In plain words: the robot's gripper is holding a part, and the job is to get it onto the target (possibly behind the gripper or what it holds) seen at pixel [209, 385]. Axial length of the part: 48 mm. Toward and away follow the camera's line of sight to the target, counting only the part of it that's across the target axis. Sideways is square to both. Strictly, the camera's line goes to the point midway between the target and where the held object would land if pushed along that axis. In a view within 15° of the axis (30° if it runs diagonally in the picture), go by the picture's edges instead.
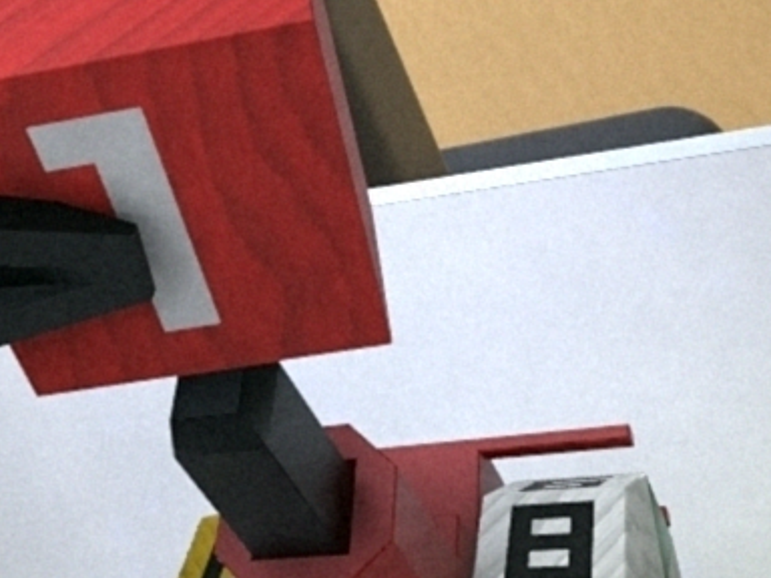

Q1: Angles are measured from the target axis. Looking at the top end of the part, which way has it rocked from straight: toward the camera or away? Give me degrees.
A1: Toward the camera, 7.6°
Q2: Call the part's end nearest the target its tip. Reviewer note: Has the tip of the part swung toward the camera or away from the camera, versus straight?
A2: The tip has swung 7.6° away from the camera.
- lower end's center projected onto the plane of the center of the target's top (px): [230, 335]
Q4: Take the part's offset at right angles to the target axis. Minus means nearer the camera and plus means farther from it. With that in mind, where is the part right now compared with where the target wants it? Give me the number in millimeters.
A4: +4.2 mm
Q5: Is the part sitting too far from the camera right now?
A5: Yes
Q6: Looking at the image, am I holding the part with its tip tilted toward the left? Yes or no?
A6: Yes
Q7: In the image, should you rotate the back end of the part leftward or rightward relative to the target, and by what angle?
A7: Leftward, 8.7°
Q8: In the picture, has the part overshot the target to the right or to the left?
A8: It has overshot to the right.
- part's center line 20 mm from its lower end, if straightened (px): [130, 190]
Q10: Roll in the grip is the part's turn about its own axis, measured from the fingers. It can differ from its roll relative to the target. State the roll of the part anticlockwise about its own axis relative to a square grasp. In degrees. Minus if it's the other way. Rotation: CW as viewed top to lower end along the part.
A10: +13.4
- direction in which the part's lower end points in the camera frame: [0.26, 0.72, 0.65]
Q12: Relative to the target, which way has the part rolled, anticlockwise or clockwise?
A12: anticlockwise
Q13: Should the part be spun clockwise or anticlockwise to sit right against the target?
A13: clockwise
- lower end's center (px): [208, 302]
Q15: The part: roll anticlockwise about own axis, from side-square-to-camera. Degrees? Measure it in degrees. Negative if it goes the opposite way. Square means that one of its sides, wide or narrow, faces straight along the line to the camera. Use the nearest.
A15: -14.7
